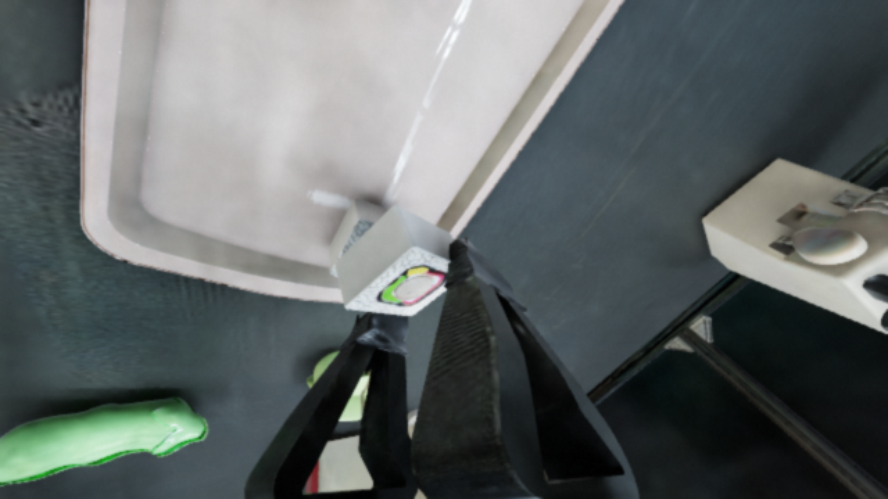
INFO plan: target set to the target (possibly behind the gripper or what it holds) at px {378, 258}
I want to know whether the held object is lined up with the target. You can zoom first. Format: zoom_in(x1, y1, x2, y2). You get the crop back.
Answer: zoom_in(260, 90, 520, 350)
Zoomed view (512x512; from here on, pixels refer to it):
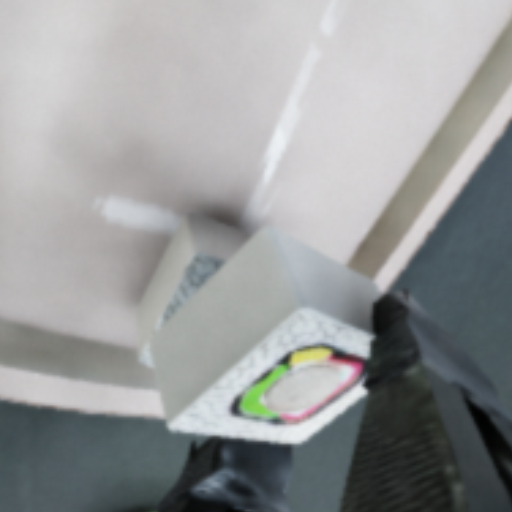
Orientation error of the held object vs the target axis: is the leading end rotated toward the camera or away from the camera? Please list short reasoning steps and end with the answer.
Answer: If it were straight, the held object would be seen about 39° from end-on
It's seen about 54° from end-on
Its rear end leans 54 - 39 = 15° away from the camera, so its leading end points toward the camera
=> toward
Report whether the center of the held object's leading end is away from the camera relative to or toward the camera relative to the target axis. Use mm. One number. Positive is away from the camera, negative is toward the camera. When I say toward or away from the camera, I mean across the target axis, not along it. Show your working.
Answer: Leading end at (269, 309), target at (233, 329)
Gap along the axis ≈ 19.9 mm
Pushed straight on, it lands at (251, 260)
Its miss has a component of 62.2 px toward the camera
Scale that way ≈ 3.17 px/mm
Offset = 62.2 / 3.17 = 19.6 mm
=> -19.6
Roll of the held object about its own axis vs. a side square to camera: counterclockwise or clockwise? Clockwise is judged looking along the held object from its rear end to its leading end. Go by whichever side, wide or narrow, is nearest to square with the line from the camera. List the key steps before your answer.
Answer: Across its leading end, its midline runs from (214, 358) to (329, 254)
Square to the camera, that would run from (186, 341) to (347, 278)
So it's rolled about 33° counterclockwise
=> counterclockwise
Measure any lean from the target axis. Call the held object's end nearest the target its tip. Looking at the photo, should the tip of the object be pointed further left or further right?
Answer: It should be pointed further right.
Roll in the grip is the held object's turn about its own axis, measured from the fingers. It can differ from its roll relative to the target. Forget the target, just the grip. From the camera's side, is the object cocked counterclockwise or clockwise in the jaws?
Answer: clockwise
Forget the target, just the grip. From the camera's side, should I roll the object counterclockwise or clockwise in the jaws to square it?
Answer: counterclockwise
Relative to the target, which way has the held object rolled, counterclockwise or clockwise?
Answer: clockwise
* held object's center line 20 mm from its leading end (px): (299, 385)
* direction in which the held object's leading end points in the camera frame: [-0.39, -0.75, 0.53]
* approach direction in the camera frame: [-0.33, -0.60, 0.73]
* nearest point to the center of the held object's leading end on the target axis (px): (247, 382)
